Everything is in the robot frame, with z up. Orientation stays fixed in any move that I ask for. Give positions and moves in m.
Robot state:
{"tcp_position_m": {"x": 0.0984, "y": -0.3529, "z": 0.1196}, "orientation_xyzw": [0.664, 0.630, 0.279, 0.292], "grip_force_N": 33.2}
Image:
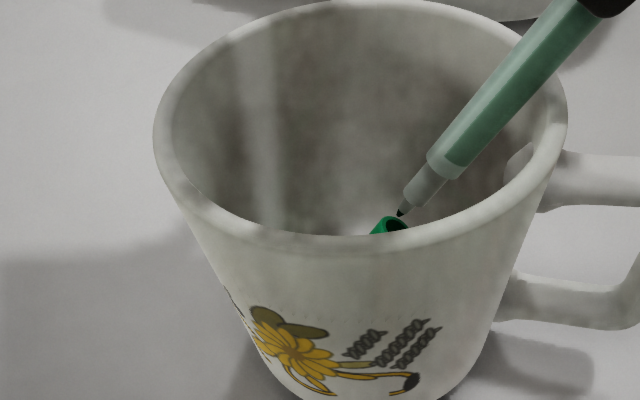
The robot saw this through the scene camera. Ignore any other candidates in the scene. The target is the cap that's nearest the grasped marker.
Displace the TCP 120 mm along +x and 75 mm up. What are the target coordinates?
{"x": 0.2184, "y": -0.3529, "z": 0.1946}
